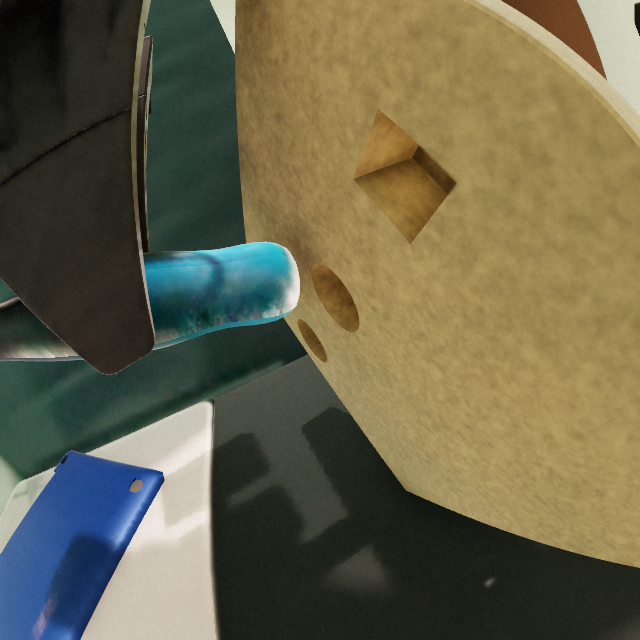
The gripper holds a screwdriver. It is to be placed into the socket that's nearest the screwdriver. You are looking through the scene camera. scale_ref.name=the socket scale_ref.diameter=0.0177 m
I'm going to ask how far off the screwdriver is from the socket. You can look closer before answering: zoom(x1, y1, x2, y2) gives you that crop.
zoom(80, 180, 370, 470)
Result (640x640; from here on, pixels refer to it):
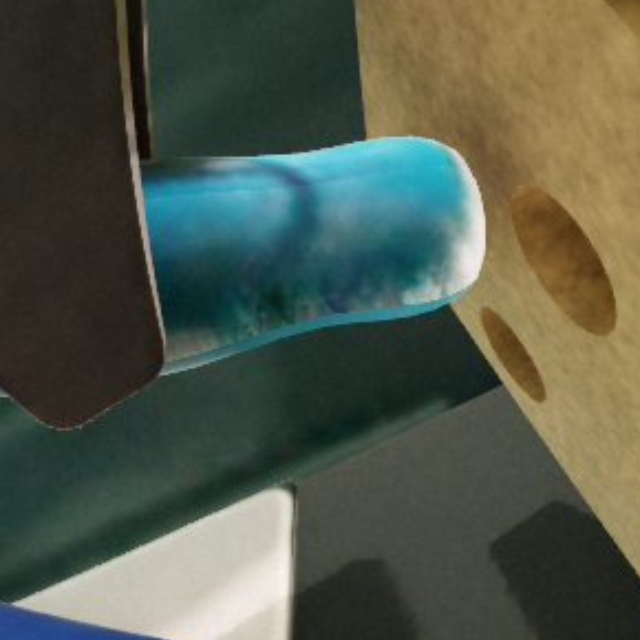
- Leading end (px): (464, 217)
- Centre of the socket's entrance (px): (560, 262)
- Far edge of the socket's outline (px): (533, 272)
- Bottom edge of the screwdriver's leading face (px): (480, 287)
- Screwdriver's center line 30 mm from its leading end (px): (155, 266)
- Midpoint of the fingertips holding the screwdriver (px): (132, 354)
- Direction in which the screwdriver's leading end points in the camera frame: [0.88, -0.18, 0.44]
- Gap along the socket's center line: 6 mm
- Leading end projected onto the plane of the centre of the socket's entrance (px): (517, 187)
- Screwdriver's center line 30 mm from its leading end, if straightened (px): (198, 375)
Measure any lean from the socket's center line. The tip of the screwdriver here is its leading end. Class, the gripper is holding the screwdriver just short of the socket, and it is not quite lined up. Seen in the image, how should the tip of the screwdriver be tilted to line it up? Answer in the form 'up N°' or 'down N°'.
up 20°
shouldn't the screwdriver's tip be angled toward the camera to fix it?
yes
